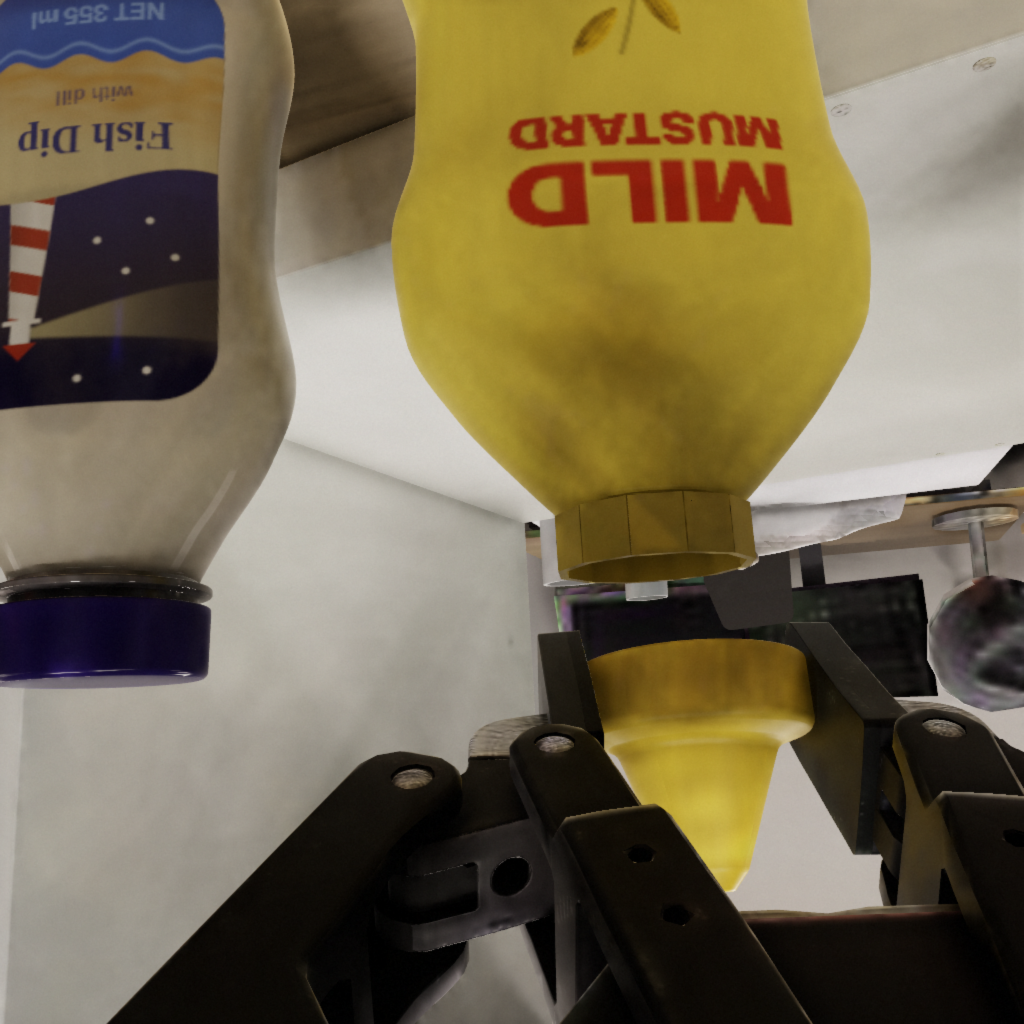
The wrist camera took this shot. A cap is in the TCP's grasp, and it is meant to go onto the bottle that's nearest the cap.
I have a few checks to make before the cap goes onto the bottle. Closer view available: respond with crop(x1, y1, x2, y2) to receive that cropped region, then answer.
crop(470, 520, 940, 990)
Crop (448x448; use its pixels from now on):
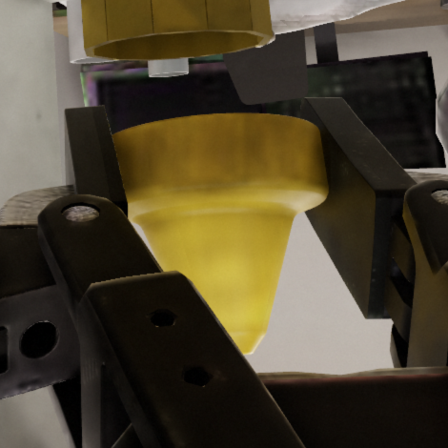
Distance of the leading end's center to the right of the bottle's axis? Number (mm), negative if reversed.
+3.9
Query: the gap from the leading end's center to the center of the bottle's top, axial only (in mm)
16.0
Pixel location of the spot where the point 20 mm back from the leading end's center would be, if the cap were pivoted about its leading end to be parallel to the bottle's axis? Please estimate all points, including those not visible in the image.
[218, 258]
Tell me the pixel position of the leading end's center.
[207, 140]
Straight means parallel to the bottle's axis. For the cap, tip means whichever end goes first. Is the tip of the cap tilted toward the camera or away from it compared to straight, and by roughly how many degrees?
Away from the camera, 10°
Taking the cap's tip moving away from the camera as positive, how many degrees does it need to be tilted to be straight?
-10°
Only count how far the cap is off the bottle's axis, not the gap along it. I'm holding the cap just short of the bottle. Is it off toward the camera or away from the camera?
It's off away from the camera.
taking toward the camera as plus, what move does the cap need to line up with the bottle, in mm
+7.8 mm
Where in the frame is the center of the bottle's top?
[176, 47]
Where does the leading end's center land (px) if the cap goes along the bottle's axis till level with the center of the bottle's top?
[199, 51]
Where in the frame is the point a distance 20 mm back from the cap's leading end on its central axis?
[220, 257]
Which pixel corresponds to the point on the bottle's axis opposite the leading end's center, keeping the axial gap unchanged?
[184, 140]
